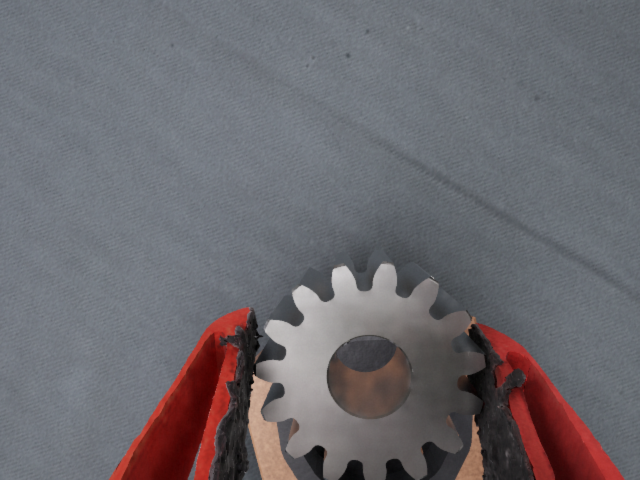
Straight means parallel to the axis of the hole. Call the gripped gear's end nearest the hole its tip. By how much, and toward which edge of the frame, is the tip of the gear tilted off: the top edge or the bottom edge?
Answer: 5.4° toward the top edge

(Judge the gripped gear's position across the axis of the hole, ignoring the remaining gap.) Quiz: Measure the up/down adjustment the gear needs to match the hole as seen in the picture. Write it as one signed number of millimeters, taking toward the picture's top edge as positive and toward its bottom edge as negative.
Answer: -26.1 mm

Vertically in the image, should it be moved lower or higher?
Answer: Lower

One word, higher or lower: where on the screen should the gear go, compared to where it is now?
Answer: lower

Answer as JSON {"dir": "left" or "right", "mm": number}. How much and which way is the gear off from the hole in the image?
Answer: {"dir": "left", "mm": 4.0}

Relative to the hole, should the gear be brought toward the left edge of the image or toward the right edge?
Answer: It should be brought toward the right edge.
